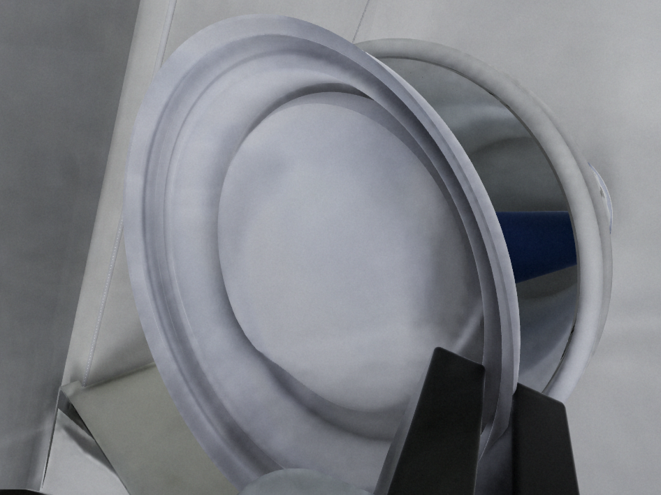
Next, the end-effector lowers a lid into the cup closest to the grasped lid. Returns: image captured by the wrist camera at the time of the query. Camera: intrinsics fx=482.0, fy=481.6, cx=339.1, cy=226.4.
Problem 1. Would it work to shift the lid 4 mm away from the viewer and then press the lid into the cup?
No. That move goes the wrong way. Tilt the lid's tail end 4.5° toward the top of the picture and 5.2° toward the viewer, pivoting on its leading end. Shift the lid 4 mm toward the viewer. Then slide it straight in.
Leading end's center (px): (329, 268)
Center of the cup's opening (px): (365, 258)
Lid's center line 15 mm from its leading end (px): (275, 289)
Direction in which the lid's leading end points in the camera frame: [0.64, -0.19, 0.74]
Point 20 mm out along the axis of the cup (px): (302, 275)
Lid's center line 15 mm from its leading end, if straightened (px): (278, 281)
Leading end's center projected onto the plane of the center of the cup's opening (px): (350, 263)
